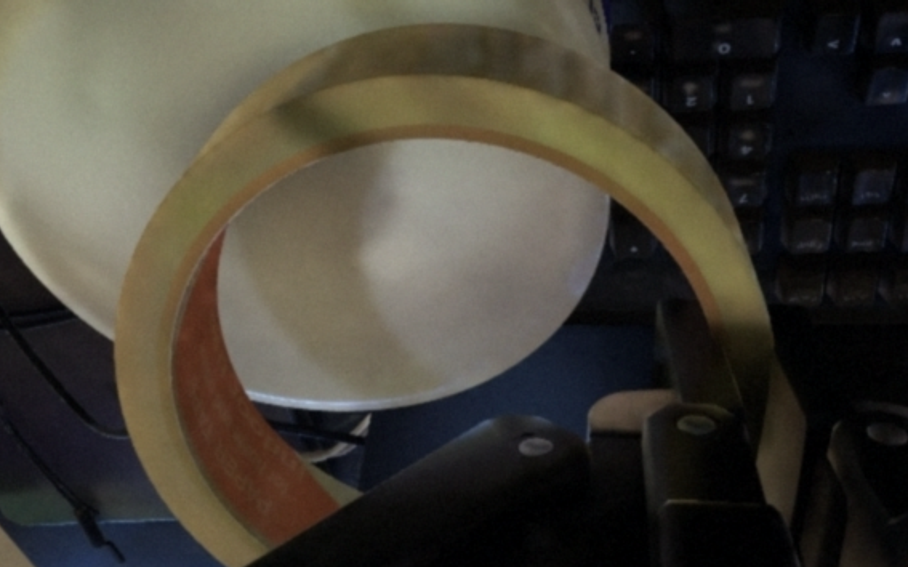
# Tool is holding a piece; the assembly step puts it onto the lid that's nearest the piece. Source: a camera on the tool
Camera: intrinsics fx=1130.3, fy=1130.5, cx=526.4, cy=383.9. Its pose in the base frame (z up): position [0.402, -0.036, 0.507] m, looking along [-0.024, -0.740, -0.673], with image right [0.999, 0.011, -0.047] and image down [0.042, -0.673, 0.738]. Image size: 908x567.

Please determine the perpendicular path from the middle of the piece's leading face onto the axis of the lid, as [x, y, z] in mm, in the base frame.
[-29.4, 7.0, 0.0]
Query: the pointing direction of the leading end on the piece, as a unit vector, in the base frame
[-0.02, -0.29, -0.96]
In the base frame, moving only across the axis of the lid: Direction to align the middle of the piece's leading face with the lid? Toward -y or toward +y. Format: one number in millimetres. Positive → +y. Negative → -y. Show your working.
Move to the right ≈ -30.2 mm, along [0.97, -0.24, 0.00]
Move further from the camera ≈ 0.2 mm, along [-0.24, -0.97, 0.00]
y: -30.2 × -0.24 + 0.2 × -0.97 = 7.1 mm
Answer: 7.1
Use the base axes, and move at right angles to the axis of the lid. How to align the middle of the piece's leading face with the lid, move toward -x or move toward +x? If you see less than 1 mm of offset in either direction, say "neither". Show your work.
Move to the right ≈ -30.2 mm, along [0.97, -0.24, 0.00]
Move further from the camera ≈ 0.2 mm, along [-0.24, -0.97, 0.00]
x: -30.2 × 0.97 + 0.2 × -0.24 = -29.3 mm
Answer: -x
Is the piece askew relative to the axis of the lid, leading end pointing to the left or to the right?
right
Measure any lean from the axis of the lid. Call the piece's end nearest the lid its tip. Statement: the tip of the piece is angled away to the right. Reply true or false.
true
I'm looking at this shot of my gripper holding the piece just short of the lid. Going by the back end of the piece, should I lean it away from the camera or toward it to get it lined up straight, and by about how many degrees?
Away from the camera, 16°
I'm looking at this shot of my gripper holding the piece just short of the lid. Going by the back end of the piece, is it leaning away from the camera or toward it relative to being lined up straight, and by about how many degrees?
Toward the camera, 16°
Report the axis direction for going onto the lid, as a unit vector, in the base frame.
[0.00, 0.00, -1.00]
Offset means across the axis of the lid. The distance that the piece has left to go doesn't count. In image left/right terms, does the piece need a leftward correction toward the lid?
Yes
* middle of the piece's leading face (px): (459, 319)
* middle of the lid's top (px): (287, 219)
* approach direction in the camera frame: [0.05, -0.74, 0.67]
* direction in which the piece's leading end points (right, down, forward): [0.03, -0.52, 0.86]
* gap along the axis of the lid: 14.9 mm
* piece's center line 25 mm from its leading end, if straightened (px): (443, 440)
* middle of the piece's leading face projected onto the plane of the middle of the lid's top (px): (466, 258)
